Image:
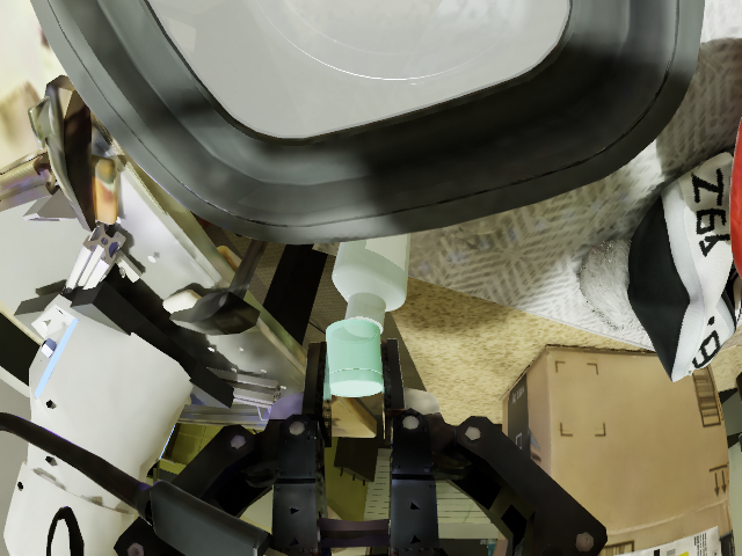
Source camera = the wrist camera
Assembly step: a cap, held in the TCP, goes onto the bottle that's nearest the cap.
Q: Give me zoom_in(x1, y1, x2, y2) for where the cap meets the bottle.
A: zoom_in(290, 240, 470, 420)
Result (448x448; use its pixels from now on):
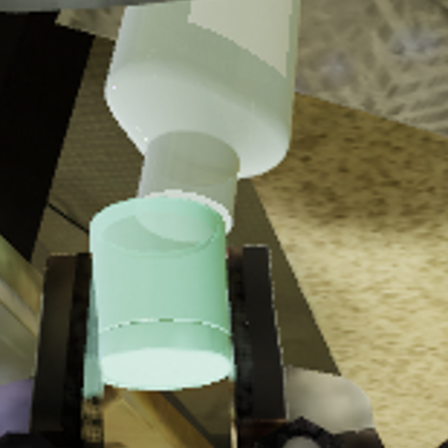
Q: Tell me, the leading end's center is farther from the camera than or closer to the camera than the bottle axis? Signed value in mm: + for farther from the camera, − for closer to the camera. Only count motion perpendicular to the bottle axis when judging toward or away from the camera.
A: -8
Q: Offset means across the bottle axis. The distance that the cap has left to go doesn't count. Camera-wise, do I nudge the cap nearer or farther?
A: farther
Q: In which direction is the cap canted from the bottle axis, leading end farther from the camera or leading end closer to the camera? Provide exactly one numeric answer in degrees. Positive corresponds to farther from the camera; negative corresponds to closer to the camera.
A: -4
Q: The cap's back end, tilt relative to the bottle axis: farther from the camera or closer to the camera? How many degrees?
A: 4° farther
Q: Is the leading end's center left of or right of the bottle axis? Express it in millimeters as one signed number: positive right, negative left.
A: -4
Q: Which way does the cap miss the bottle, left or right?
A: left
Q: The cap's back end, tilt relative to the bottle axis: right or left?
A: right
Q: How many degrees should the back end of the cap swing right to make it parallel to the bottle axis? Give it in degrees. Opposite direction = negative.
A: -11
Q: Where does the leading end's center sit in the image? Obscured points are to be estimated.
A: (157, 226)
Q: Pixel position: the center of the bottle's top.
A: (183, 217)
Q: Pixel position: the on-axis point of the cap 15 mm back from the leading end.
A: (159, 309)
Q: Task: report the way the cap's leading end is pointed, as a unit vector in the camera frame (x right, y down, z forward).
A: [-0.05, -0.83, 0.55]
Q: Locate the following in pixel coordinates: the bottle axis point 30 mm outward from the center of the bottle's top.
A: (157, 371)
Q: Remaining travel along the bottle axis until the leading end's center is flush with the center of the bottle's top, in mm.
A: 8 mm
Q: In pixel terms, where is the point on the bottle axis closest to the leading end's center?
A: (177, 253)
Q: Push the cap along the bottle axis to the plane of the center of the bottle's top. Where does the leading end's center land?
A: (163, 189)
